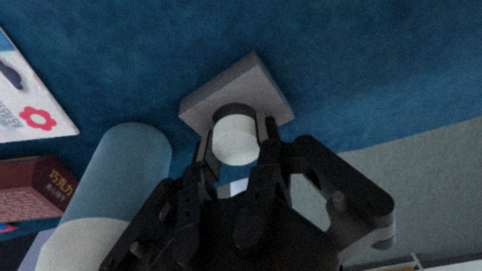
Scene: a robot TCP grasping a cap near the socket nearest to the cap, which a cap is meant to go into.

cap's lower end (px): (236, 133)
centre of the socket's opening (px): (235, 122)
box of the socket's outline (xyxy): [211, 102, 258, 139]
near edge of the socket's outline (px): (233, 102)
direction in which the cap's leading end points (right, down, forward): [-0.03, -0.66, 0.75]
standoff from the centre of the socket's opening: 15.9 mm
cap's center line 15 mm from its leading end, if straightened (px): (238, 147)
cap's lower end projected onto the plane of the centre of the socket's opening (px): (235, 120)
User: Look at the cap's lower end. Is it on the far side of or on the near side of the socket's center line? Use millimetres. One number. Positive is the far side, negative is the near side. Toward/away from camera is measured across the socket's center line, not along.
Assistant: -2.1
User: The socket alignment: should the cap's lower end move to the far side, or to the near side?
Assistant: far side
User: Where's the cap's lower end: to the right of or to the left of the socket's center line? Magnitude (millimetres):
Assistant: right, 0.7 mm
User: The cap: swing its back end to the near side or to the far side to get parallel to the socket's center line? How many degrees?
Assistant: far side, 2 degrees
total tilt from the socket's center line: 3 degrees
